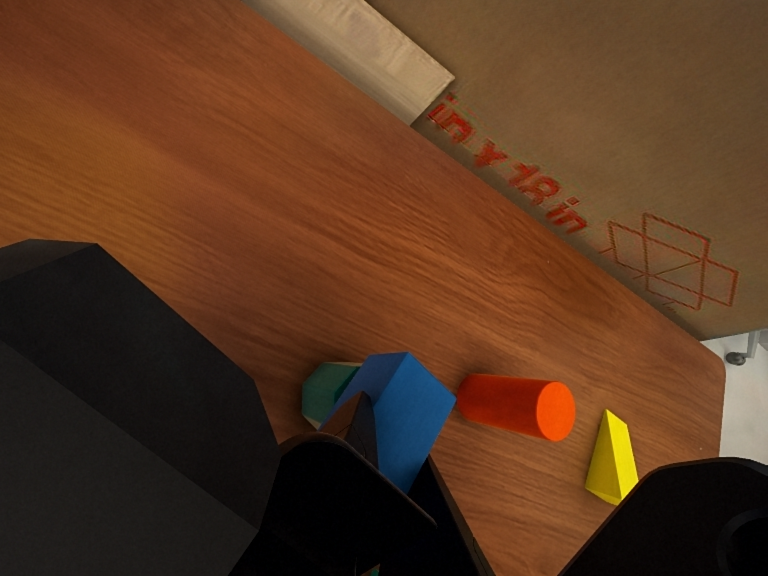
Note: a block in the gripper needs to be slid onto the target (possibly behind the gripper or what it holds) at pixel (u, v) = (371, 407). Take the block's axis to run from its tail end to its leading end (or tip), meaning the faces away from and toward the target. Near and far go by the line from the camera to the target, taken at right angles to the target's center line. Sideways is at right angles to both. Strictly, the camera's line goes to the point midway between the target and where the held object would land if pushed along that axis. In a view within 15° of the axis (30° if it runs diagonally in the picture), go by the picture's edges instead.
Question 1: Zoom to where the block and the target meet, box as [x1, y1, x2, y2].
[230, 286, 520, 576]
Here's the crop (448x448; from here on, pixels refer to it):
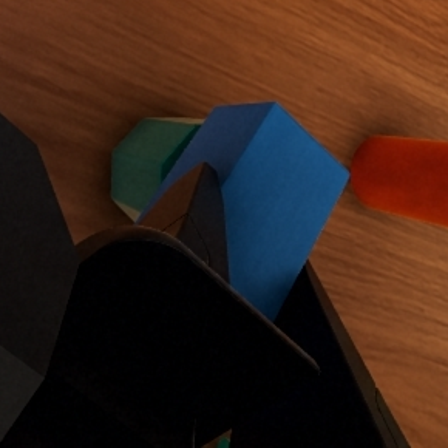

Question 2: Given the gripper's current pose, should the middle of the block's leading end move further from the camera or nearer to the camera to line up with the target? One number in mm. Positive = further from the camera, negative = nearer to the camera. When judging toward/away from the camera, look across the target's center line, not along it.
9.0

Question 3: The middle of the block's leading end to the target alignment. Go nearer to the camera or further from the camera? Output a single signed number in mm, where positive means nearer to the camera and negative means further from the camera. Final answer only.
-9.0

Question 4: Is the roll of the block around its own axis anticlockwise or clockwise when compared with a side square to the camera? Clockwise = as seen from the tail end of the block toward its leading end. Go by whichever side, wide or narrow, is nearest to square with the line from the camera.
Clockwise

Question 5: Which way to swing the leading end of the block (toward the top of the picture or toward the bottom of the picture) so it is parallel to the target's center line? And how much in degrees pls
4.3 degrees up

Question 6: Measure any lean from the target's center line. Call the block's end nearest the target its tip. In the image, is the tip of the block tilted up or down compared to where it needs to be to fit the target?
down

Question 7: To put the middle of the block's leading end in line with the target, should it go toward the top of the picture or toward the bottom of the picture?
Up

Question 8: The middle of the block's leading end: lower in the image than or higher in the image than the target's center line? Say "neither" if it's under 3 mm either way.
Lower

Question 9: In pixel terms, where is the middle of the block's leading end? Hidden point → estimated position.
[189, 232]

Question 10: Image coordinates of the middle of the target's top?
[219, 188]

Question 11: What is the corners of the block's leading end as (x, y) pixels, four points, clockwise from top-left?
[214, 104], [282, 168], [160, 376], [72, 312]

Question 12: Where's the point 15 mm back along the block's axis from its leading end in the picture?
[218, 240]

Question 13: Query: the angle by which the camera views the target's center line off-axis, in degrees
28.9

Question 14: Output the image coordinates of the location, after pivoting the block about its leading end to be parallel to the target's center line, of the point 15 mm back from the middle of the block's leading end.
[216, 245]

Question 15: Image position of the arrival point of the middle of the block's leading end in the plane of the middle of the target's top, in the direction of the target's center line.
[174, 225]

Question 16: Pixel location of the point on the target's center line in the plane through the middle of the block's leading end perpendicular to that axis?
[235, 192]
